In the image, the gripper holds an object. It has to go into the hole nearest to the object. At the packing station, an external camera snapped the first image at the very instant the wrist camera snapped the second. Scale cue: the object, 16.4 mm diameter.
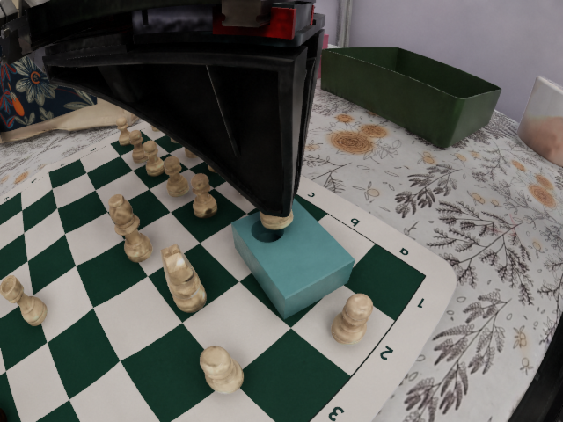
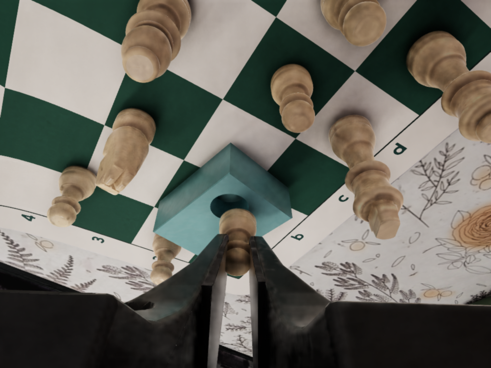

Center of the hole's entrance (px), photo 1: (267, 229)
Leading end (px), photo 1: (277, 218)
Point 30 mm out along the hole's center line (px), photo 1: (266, 183)
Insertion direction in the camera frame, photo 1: [-0.01, 0.74, 0.68]
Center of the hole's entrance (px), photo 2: (229, 207)
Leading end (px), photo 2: (237, 222)
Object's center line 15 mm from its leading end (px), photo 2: (237, 246)
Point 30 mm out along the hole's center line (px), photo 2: (227, 265)
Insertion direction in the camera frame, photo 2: [-0.01, -0.69, 0.73]
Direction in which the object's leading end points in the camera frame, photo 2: [0.00, -0.55, 0.84]
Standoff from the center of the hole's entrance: 5.3 mm
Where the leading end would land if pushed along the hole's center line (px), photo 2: (237, 213)
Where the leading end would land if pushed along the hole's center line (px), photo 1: (277, 226)
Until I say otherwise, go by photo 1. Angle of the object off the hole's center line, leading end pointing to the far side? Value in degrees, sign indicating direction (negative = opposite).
-2
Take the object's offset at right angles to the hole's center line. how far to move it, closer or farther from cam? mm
closer, 2.5 mm
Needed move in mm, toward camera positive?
2.5 mm
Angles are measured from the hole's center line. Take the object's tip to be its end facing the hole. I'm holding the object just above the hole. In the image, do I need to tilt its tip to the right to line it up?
No
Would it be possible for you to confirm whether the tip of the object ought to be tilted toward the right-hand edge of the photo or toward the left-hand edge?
It ought to be tilted toward the left-hand edge.
